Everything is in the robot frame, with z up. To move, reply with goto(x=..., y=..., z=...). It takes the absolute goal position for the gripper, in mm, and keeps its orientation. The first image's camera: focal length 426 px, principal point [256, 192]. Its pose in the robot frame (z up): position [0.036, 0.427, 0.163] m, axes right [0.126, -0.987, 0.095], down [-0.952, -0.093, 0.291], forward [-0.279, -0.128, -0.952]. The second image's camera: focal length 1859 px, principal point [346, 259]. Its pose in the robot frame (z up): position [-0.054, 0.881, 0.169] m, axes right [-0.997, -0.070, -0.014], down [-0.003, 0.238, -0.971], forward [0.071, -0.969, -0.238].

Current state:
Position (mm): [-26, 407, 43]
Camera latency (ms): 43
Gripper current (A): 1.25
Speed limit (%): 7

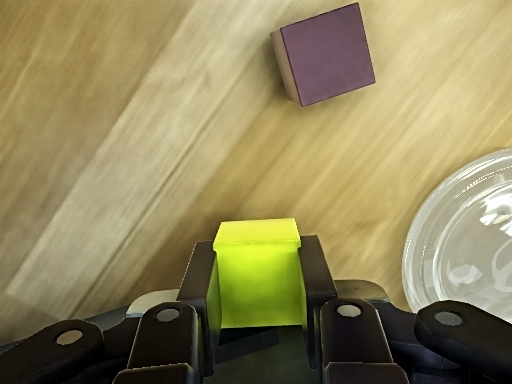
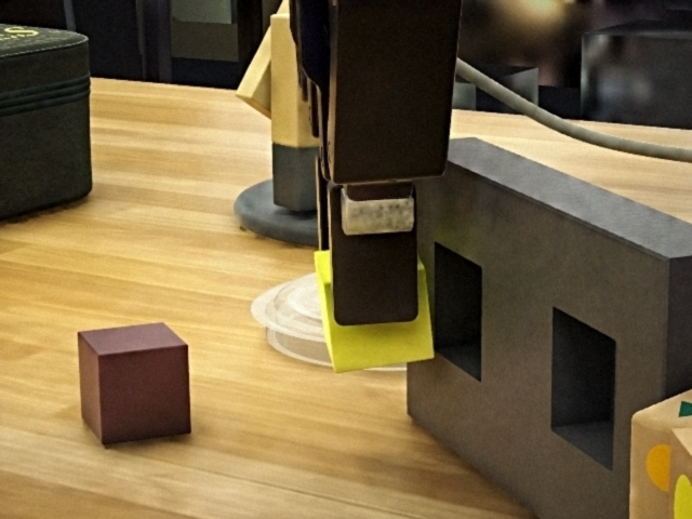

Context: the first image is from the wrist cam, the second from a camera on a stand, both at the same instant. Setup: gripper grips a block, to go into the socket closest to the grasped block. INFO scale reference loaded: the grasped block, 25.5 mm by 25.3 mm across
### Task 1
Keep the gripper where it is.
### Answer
goto(x=-26, y=407, z=43)
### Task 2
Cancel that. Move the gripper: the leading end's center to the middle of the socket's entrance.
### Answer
goto(x=-35, y=416, z=42)
